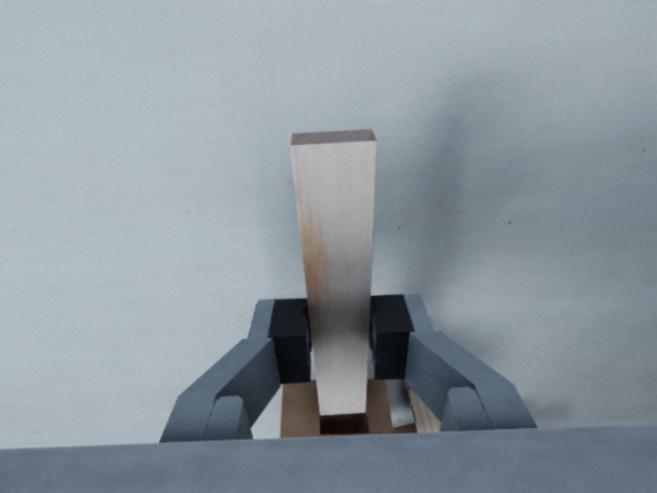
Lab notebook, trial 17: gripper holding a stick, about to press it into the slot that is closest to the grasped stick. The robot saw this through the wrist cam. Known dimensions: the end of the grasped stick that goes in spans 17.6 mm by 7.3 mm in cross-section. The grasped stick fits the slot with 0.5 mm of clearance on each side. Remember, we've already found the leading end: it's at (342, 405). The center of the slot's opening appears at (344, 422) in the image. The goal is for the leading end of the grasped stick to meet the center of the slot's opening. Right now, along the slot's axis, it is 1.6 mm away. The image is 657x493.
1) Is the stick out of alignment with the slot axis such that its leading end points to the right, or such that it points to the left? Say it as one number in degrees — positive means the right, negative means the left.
8

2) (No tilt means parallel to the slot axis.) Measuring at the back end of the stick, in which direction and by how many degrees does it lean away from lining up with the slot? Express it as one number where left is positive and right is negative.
+8°

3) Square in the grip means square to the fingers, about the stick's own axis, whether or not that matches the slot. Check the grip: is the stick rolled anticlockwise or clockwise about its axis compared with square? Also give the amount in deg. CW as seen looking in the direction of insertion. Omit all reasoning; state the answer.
Anticlockwise, 1 deg

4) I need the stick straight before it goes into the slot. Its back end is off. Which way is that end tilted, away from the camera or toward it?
Away from the camera.

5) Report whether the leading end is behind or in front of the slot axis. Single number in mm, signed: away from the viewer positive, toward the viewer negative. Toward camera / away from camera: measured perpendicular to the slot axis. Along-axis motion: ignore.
5.2

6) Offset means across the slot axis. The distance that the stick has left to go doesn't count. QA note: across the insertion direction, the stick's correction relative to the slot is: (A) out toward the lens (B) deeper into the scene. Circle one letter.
A

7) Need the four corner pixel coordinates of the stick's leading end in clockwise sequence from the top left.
(319, 397), (363, 395), (365, 412), (320, 415)

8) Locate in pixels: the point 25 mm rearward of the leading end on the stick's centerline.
(341, 367)

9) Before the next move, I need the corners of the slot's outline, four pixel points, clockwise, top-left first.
(319, 411), (366, 410), (369, 433), (320, 434)

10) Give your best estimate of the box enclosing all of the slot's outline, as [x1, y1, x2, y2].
[319, 410, 369, 434]

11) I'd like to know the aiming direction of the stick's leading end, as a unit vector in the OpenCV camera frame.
[0.04, 0.80, 0.60]

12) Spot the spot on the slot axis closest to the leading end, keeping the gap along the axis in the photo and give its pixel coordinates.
(344, 420)
